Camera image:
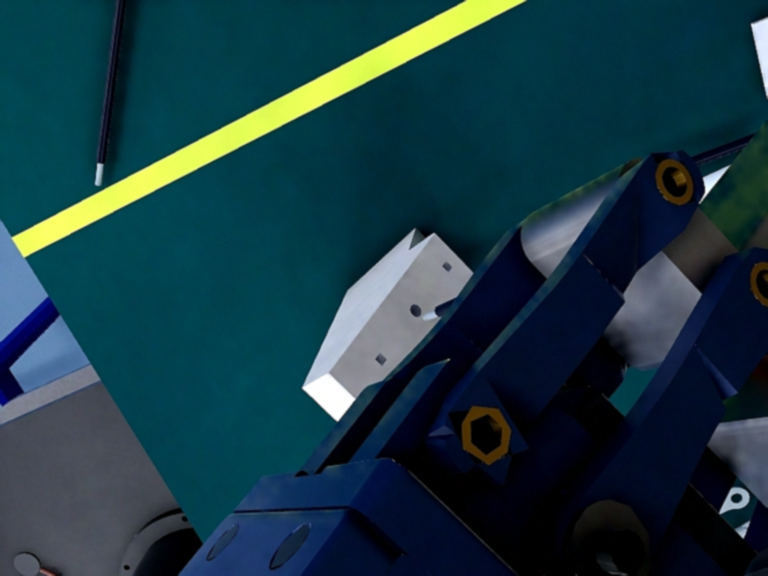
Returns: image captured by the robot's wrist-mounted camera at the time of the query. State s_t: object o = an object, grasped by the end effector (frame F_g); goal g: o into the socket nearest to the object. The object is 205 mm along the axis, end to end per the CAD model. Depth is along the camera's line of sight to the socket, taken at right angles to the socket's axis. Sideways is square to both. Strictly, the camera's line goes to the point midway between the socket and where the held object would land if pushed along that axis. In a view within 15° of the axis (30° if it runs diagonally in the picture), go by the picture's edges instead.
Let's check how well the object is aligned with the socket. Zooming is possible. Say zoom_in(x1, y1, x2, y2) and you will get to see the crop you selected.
zoom_in(380, 280, 480, 380)
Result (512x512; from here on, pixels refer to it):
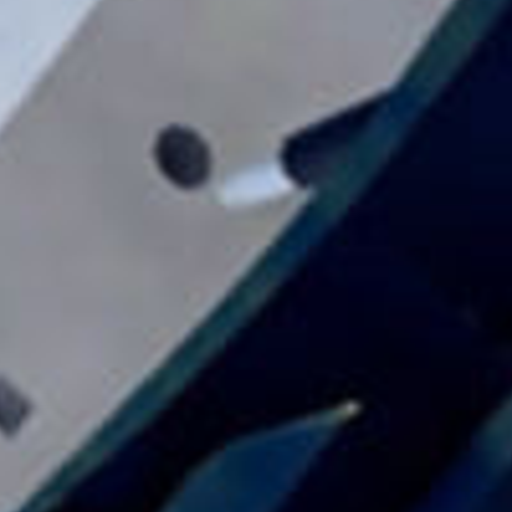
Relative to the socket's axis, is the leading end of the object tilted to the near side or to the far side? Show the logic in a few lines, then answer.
If it were straight, the object would be seen about 41° from end-on
It's seen about 31° from end-on
Its back end leans 41 - 31 = 10° to the near side, so its leading end points to the far side
So: far side
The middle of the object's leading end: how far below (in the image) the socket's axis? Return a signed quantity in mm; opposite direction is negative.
3.8
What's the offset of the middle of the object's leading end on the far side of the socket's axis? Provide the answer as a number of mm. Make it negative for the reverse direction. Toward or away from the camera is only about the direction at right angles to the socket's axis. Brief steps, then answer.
Leading end at (234, 192), socket at (183, 157)
Gap along the axis ≈ 9.4 mm
Pushed straight in, it lands at (154, 238)
Its miss has a component of 65.6 px to the near side
Scale that way ≈ 11.15 px/mm
Offset = 65.6 / 11.15 = 5.9 mm
So: -5.9
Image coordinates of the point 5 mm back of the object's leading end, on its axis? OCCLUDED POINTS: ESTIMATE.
(270, 176)
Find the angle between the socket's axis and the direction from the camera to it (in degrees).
41
